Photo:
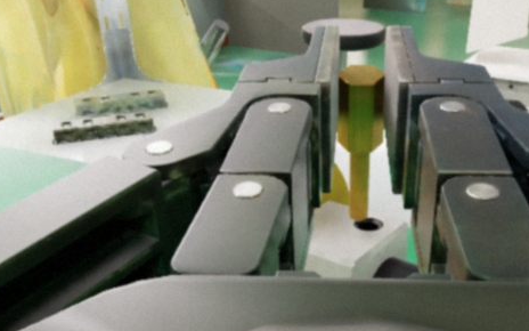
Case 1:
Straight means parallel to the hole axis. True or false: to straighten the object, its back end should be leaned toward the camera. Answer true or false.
false
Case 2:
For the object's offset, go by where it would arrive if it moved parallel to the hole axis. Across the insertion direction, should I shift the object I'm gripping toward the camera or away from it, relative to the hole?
I should shift it away from the camera.
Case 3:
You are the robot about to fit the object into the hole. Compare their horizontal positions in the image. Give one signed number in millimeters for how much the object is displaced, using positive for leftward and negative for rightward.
+2.7 mm
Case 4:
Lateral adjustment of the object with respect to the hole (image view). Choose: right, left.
Right
